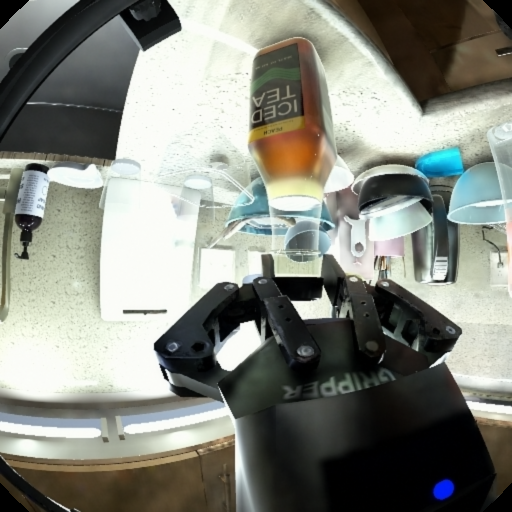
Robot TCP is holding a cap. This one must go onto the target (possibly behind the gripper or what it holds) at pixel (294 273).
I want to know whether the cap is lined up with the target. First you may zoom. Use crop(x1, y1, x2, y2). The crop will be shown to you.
crop(230, 240, 340, 350)
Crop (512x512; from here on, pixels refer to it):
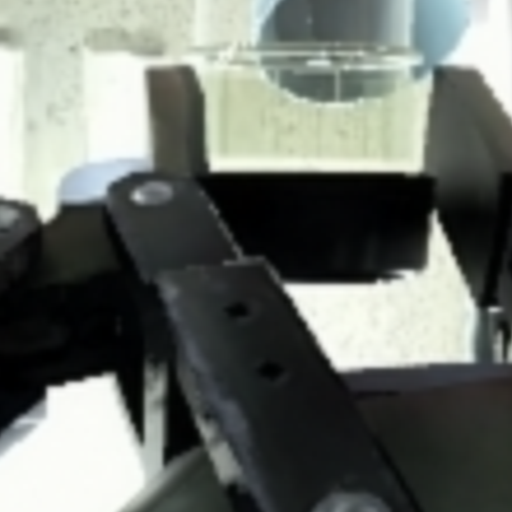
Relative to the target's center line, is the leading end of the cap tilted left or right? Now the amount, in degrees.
0°
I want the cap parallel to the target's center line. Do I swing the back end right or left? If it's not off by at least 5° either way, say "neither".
neither
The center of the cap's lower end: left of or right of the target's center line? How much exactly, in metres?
right, 0.0017 m
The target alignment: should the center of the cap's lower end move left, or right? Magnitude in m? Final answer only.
left, 0.0017 m
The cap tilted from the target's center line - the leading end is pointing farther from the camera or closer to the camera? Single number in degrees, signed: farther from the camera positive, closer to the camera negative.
+4
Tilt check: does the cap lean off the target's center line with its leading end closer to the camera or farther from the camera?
farther
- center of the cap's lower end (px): (309, 175)
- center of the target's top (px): (298, 158)
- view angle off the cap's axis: 88°
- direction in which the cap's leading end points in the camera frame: [0.03, -0.99, 0.12]
